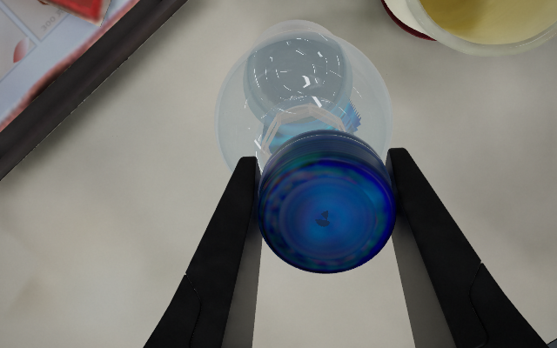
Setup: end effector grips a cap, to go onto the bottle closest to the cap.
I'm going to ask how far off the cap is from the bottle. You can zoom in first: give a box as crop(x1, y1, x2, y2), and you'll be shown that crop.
crop(260, 30, 490, 260)
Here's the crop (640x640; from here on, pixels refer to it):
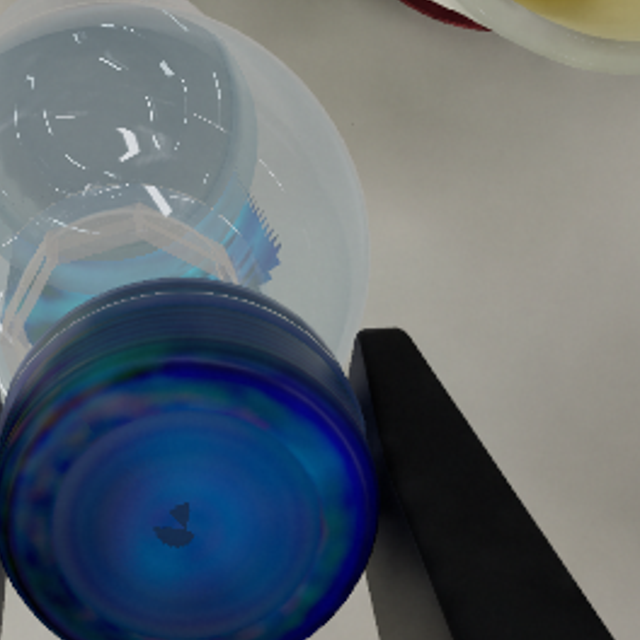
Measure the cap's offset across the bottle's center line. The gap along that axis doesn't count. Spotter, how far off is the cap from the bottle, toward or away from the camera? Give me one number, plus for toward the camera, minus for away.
-2.3 mm
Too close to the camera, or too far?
Too far.
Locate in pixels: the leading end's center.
(176, 440)
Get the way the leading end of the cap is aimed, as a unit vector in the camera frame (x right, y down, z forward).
[0.04, -0.44, 0.90]
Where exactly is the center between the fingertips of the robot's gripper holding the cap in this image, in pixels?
(149, 371)
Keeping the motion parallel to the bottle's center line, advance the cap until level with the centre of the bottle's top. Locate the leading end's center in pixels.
(162, 369)
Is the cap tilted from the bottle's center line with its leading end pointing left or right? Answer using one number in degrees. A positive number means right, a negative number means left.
2.1
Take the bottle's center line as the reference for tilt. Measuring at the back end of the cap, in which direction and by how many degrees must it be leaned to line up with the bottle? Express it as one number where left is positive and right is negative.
-2.1°
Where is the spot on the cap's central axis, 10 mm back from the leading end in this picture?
(182, 495)
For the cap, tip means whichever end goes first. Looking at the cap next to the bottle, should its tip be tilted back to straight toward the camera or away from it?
Its tip should be tilted back away from the camera.
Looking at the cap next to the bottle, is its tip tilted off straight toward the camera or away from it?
Its tip is tilted off toward the camera.
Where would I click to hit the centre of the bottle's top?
(130, 353)
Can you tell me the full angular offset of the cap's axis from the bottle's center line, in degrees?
6.2°
